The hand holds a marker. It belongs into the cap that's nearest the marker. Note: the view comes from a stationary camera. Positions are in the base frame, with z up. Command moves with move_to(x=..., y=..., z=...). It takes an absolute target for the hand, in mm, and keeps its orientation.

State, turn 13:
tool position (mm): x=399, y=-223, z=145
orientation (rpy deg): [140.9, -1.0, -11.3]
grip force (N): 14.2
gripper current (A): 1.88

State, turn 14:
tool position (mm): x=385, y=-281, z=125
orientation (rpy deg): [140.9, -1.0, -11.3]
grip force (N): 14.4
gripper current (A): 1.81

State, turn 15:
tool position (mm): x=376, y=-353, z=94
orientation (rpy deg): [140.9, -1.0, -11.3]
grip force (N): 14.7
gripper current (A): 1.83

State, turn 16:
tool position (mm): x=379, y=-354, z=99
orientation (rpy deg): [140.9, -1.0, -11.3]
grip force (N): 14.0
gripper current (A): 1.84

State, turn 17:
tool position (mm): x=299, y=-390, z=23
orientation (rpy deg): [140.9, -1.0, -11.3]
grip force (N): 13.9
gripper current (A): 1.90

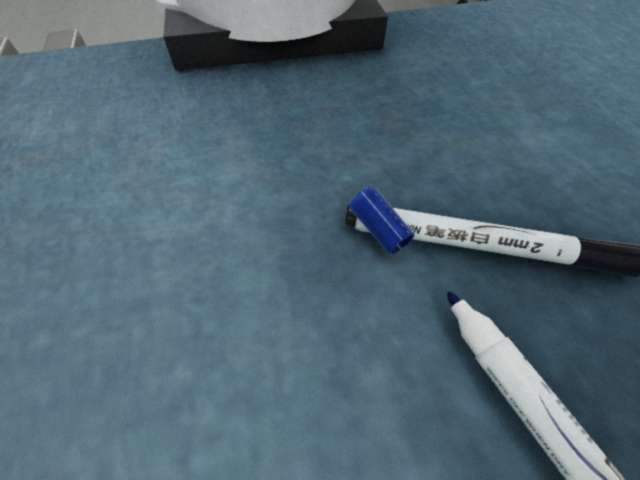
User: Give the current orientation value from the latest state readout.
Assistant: [140.9, -1.0, -11.3]
